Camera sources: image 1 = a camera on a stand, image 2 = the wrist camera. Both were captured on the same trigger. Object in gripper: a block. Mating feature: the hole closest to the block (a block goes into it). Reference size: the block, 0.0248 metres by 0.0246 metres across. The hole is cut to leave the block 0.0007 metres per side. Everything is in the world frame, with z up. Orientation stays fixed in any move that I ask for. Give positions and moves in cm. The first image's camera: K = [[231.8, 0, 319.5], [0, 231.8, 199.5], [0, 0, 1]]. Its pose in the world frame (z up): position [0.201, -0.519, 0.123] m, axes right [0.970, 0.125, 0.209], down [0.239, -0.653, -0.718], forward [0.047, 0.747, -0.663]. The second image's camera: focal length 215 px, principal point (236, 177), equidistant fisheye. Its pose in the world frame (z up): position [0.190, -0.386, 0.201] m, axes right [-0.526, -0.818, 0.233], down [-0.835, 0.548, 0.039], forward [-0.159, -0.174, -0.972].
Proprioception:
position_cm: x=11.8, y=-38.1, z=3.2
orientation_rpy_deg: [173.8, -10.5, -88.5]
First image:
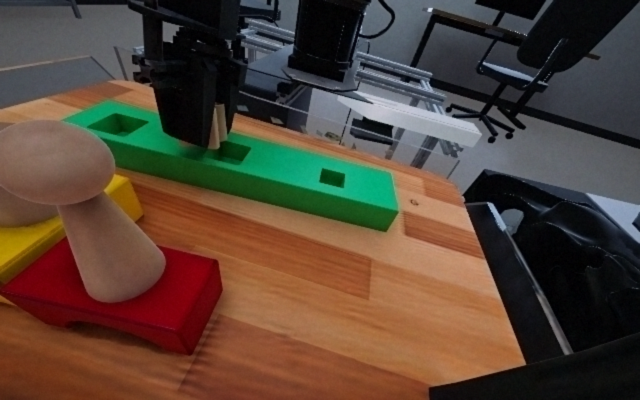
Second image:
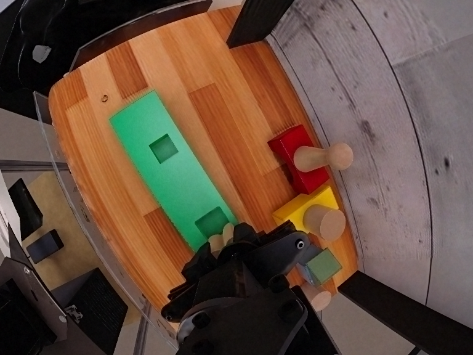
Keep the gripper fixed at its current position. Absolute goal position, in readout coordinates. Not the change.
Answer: x=11.8, y=-38.1, z=3.2
